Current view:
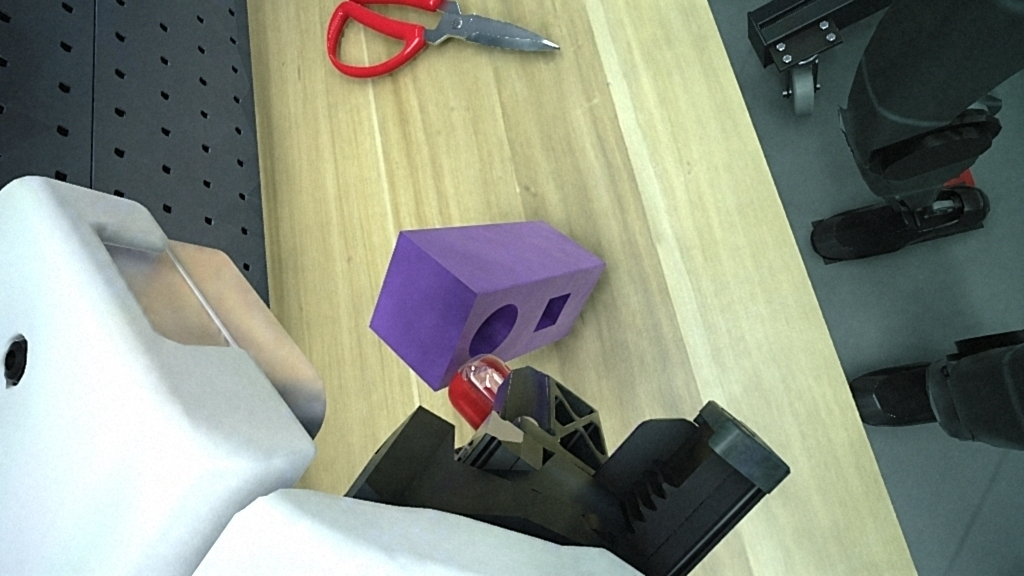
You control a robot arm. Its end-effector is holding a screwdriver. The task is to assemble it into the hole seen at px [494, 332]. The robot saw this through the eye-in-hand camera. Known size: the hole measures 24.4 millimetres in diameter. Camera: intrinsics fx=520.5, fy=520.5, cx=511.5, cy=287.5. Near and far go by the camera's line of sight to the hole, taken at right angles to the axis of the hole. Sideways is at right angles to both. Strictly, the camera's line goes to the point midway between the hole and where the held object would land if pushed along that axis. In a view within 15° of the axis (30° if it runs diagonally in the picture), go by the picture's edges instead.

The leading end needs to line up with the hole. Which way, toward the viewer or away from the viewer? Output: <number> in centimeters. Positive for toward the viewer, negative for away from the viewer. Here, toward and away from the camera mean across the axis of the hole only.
-0.48
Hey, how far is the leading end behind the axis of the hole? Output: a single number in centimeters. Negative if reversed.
-0.48
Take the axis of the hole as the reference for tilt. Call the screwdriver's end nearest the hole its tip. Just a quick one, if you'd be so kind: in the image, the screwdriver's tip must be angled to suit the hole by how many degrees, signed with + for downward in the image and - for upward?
+3°
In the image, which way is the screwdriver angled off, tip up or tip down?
Tip up
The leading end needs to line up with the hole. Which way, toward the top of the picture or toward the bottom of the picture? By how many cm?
1.66 cm up
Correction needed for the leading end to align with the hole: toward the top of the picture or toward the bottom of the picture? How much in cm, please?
1.66 cm up
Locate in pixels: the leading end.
(466, 372)
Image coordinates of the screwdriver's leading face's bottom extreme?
(447, 392)
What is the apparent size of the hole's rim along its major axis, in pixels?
68
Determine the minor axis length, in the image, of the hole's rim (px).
28
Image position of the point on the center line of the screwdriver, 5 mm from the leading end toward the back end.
(476, 382)
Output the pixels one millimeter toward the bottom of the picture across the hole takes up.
2.8
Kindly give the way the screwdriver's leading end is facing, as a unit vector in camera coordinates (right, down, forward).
[-0.68, -0.60, 0.43]
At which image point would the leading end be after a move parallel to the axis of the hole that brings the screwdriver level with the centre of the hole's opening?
(458, 364)
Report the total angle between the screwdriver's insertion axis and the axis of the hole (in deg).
3
